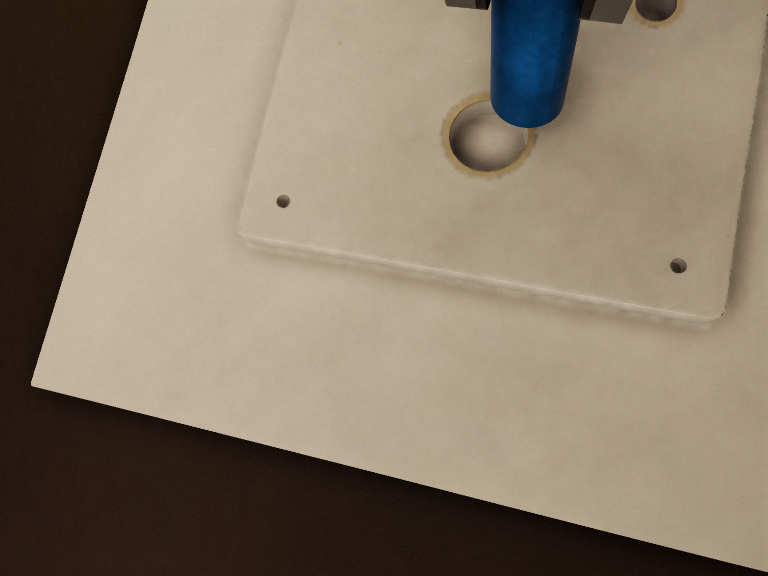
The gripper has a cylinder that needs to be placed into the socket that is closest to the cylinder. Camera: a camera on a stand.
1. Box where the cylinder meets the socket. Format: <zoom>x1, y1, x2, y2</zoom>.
<zoom>380, 20, 640, 280</zoom>
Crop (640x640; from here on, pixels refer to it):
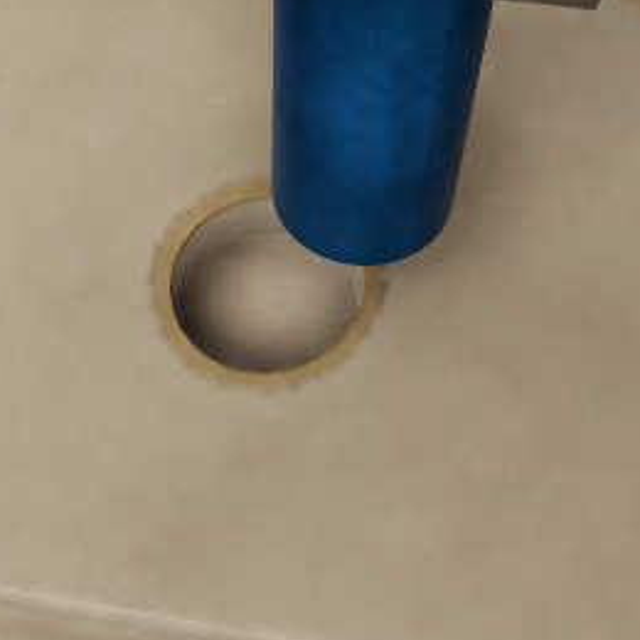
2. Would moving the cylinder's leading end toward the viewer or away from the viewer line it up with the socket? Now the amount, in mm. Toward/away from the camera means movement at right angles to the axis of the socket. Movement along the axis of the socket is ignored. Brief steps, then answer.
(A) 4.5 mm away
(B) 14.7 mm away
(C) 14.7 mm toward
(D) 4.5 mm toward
Bottom at (361, 194), socket at (266, 282)
Gap along the axis ≈ 8.8 mm
Pushed straight in, it lands at (355, 239)
Its miss has a component of 44.4 px away from the viewer
Scale that way ≈ 9.97 px/mm
Offset = 44.4 / 9.97 = 4.5 mm
=> D
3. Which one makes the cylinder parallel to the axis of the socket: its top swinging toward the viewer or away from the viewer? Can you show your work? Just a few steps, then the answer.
Bottom at (361, 194)
20 mm back along its center line: (378, 36)
If it were straight, that would be at (377, 65)
The difference has a component of 31.0 px away from the viewer
At about 12.03 px/mm, that's 31.0 / 12.03 = 2.6 mm
Its top leans asin(2.6 / 20) = 7° that way, so its bottom points toward the viewer
=> toward
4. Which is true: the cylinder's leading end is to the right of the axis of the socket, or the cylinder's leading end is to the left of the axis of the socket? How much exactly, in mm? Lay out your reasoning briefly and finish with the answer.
Bottom at (361, 194), socket at (266, 282)
Gap along the axis ≈ 8.8 mm
Pushed straight in, it lands at (355, 239)
Its miss has a component of 86.2 px to the right
Scale that way ≈ 10.83 px/mm
Offset = 86.2 / 10.83 = 8.0 mm
=> 8.0 mm right
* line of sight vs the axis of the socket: 25 degrees
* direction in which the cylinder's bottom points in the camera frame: [0.15, 0.31, 0.94]
